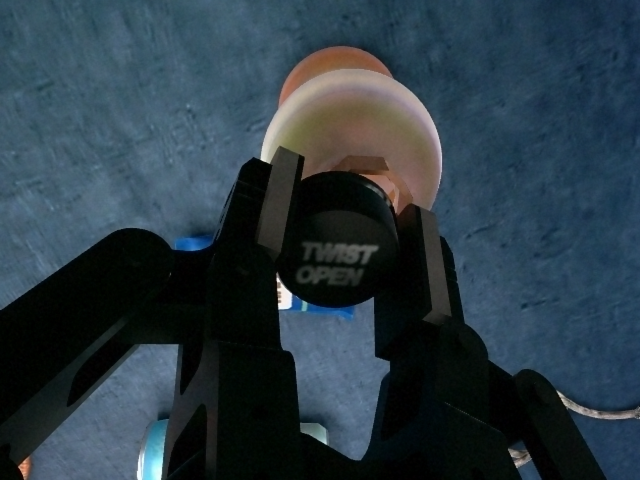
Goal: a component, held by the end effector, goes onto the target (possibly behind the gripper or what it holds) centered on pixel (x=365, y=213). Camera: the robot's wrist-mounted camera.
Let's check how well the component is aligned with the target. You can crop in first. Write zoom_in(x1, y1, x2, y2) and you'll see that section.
zoom_in(180, 100, 420, 340)
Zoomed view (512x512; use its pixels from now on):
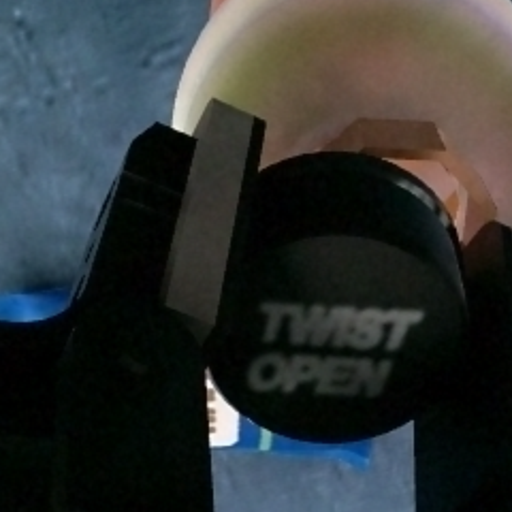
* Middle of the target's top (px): (396, 241)
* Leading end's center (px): (331, 268)
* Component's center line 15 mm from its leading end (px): (336, 338)
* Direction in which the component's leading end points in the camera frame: [-0.02, -0.55, 0.83]
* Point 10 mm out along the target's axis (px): (404, 272)

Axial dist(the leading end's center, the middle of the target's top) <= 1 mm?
No
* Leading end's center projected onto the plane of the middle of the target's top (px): (328, 246)

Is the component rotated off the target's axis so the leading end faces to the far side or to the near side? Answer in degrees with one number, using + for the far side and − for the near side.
-9

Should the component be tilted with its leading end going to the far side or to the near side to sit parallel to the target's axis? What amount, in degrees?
Far side, 9 deg
